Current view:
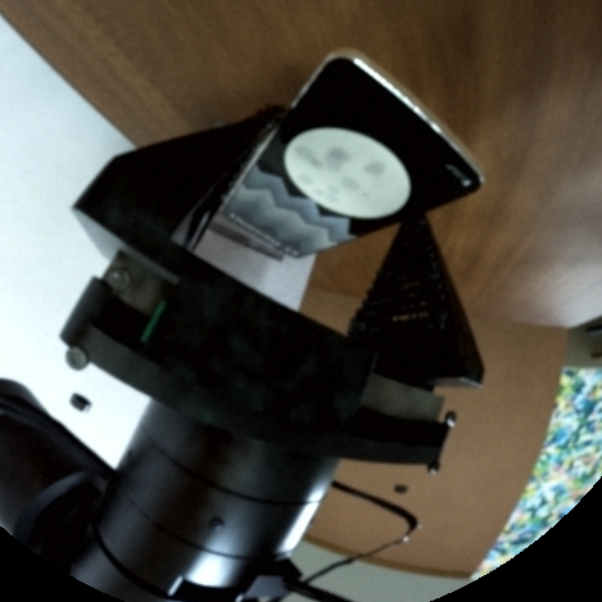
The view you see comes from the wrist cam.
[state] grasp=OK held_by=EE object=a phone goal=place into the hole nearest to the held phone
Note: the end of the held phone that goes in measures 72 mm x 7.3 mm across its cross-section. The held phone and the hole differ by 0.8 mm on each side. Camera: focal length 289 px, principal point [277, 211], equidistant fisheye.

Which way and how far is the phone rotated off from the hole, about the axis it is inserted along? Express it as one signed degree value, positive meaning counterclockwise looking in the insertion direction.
-6°
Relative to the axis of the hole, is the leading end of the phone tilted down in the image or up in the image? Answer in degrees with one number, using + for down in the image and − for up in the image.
2
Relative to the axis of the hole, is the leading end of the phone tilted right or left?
Left
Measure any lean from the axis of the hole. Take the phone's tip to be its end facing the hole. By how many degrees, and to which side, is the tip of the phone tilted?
2° to the left
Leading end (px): [259, 234]
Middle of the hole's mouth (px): [246, 241]
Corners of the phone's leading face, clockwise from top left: [226, 208], [295, 250], [292, 258], [221, 216]
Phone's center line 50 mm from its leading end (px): [285, 216]
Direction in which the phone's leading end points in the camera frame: [-0.37, 0.29, 0.88]
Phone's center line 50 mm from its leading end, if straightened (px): [283, 219]
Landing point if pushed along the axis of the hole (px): [249, 240]
